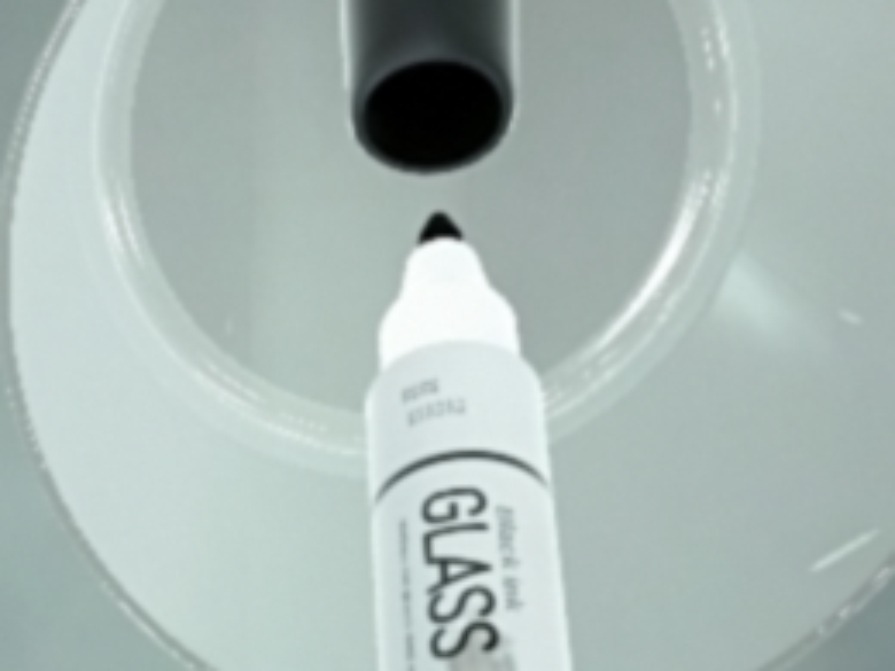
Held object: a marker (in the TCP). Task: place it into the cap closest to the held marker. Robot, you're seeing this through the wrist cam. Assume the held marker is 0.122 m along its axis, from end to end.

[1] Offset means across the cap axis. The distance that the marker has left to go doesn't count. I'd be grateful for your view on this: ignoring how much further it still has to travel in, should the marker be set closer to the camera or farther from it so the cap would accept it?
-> closer
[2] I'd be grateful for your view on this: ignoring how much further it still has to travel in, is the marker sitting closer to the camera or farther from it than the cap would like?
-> farther
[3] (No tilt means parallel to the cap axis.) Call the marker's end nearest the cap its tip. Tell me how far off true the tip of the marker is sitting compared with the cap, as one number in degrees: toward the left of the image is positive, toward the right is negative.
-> 2°
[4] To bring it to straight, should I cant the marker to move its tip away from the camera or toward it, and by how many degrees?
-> Tip toward the camera, 2°
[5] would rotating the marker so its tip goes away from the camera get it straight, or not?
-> no
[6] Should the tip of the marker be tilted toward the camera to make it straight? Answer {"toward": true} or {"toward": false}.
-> {"toward": true}
